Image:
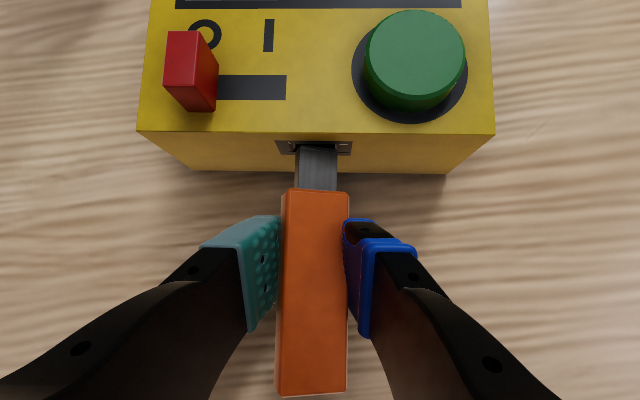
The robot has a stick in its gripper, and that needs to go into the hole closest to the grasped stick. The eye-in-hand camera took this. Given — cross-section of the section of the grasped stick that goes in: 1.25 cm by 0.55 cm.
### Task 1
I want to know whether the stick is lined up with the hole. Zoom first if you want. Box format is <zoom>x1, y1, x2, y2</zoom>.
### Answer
<zoom>240, 110, 430, 300</zoom>
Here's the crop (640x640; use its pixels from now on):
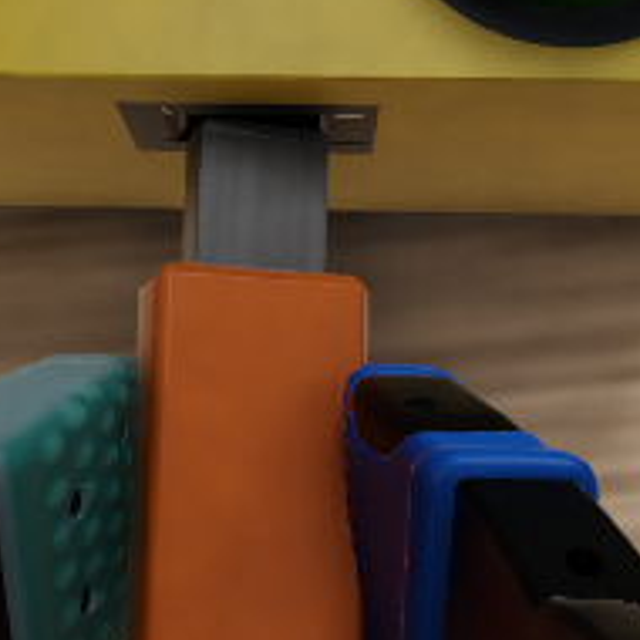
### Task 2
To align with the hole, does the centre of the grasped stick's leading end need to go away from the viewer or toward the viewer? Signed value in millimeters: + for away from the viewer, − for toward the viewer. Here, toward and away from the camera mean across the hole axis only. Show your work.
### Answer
Leading end at (257, 129), hole at (250, 129)
Gap along the axis ≈ 0.8 mm
Pushed straight in, it lands at (257, 121)
Its miss has a component of 8.2 px toward the viewer
Scale that way ≈ 3.31 px/mm
Offset = 8.2 / 3.31 = 2.5 mm
Final answer: 2.5
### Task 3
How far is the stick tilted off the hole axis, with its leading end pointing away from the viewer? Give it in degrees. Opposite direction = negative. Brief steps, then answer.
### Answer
If it were straight, the stick would be seen about 72° from end-on
It's seen about 73° from end-on
Its rear end leans 73 - 72 = 1° away from the viewer, so its leading end points toward the viewer
Final answer: -1
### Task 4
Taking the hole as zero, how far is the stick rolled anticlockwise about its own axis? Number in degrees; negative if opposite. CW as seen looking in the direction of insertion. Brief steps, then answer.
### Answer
Across its leading end, its midline runs from (192, 122) to (320, 136)
Matched to the hole, that would run from (191, 128) to (323, 130)
So it's rolled about 18° clockwise
Final answer: -18
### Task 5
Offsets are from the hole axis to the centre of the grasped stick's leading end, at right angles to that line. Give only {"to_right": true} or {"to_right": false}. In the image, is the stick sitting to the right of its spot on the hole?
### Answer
{"to_right": true}
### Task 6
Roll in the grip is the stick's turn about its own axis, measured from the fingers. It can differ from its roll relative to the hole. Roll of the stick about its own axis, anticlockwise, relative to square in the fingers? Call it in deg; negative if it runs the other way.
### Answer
-18
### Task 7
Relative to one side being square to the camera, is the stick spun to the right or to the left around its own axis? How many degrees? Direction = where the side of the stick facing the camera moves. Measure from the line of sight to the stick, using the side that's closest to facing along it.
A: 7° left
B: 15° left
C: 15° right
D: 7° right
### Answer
C
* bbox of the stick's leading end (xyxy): [186, 113, 329, 144]
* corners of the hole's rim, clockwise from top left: (170, 115), (327, 117), (326, 142), (179, 140)
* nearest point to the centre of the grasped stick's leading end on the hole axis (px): (250, 137)
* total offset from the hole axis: 2.5 mm
